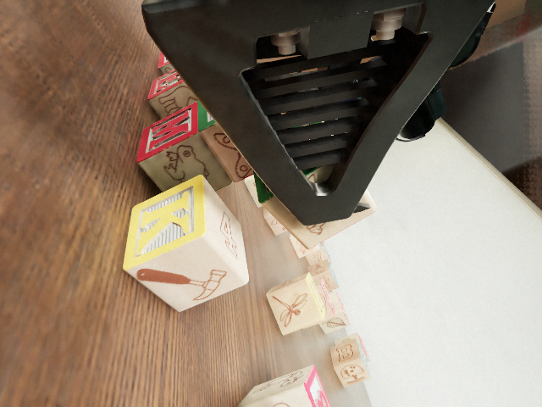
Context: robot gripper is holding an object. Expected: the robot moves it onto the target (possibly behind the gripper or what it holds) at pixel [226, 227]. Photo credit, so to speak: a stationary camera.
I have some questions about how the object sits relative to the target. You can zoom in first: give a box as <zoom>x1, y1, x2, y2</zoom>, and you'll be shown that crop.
<zoom>160, 110, 370, 320</zoom>
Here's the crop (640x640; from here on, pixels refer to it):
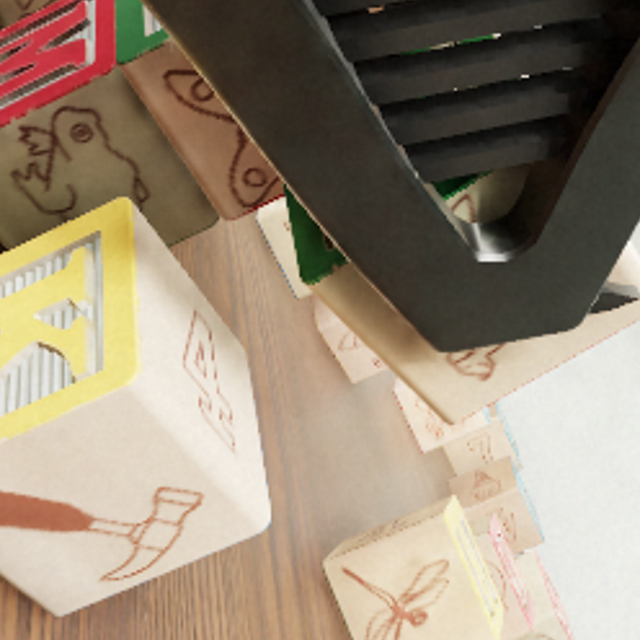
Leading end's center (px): (357, 280)
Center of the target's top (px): (201, 358)
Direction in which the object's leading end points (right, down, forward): [-0.81, 0.51, 0.28]
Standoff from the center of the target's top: 18.7 mm
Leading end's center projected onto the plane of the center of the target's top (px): (221, 342)

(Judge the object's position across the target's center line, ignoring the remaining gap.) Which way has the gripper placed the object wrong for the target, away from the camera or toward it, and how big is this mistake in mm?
Away from the camera, 10.5 mm.

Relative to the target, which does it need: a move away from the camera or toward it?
toward

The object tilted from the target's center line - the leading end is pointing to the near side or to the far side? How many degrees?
Far side, 8°

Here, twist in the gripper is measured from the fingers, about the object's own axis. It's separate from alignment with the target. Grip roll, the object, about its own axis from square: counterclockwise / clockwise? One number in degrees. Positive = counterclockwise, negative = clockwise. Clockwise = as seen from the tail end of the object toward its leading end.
-1

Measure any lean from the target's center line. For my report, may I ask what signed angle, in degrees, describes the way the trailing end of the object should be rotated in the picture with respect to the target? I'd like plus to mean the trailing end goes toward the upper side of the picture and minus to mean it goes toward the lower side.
-8°

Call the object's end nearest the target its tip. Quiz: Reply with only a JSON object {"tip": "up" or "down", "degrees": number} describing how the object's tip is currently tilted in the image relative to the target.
{"tip": "down", "degrees": 8}
